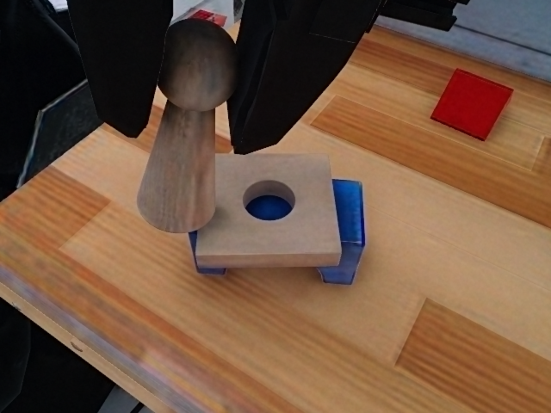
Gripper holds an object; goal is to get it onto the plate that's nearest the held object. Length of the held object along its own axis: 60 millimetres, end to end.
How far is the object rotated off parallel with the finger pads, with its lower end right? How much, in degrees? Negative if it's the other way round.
3
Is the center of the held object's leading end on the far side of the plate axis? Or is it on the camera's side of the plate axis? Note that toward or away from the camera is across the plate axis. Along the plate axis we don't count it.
camera's side
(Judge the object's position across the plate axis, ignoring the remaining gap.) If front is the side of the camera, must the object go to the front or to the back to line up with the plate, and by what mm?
To the back, 4.3 mm.
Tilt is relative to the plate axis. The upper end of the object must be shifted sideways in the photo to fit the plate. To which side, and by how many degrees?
Left, 13°
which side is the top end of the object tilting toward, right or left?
right
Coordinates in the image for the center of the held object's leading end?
(176, 202)
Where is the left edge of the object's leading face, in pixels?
(136, 201)
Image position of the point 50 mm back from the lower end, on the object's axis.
(197, 66)
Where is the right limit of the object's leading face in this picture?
(215, 204)
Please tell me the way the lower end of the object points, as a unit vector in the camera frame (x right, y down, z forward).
[-0.25, 0.61, 0.75]
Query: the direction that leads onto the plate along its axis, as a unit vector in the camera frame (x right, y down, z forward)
[-0.02, 0.62, 0.78]
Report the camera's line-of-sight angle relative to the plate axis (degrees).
39°
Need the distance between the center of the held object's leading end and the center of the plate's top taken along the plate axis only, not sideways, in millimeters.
8.0 mm
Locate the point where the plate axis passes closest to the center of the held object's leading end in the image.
(268, 182)
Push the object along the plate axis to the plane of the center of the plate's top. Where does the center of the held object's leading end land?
(180, 218)
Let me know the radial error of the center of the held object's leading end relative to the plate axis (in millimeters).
29.4 mm
